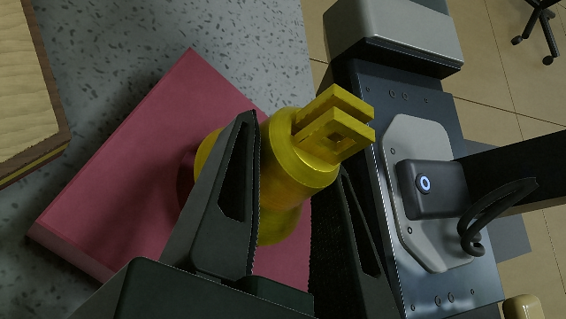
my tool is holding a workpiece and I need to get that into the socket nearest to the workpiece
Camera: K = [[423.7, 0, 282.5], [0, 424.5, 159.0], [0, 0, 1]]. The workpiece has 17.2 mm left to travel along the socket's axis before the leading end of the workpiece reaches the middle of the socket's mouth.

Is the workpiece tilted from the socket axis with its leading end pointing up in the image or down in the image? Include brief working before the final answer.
Leading end at (252, 182)
50 mm back along its center line: (333, 127)
If it were straight, that would be at (331, 146)
The difference has a component of 16.4 px up in the image
At about 3.02 px/mm, that's 16.4 / 3.02 = 5.4 mm
Its back end leans asin(5.4 / 50) = 6° that way, so its leading end points down in the image
So: Down
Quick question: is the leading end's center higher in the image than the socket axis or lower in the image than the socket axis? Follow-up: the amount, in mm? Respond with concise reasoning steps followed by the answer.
Leading end at (252, 182), socket at (234, 190)
Gap along the axis ≈ 17.2 mm
Pushed straight in, it lands at (232, 191)
Its miss has a component of 0.5 px down in the image
Scale that way ≈ 2.23 px/mm
Offset = 0.5 / 2.23 = 0.2 mm
So: Lower, 0.2 mm
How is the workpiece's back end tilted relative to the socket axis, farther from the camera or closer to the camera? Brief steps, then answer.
Leading end at (252, 182)
50 mm back along its center line: (333, 127)
If it were straight, that would be at (331, 146)
The difference has a component of 10.7 px farther from the camera
At about 2.08 px/mm, that's 10.7 / 2.08 = 5.1 mm
Its back end leans asin(5.1 / 50) = 6° that way, so its leading end points closer to the camera
So: Farther
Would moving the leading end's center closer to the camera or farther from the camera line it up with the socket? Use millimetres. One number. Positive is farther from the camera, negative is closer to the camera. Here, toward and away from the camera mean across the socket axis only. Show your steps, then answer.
Leading end at (252, 182), socket at (234, 190)
Gap along the axis ≈ 17.2 mm
Pushed straight in, it lands at (232, 191)
Its miss has a component of 1.8 px closer to the camera
Scale that way ≈ 1.91 px/mm
Offset = 1.8 / 1.91 = 0.9 mm
So: +0.9
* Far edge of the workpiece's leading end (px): (293, 164)
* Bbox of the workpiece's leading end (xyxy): [193, 125, 302, 246]
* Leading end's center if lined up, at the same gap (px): (253, 181)
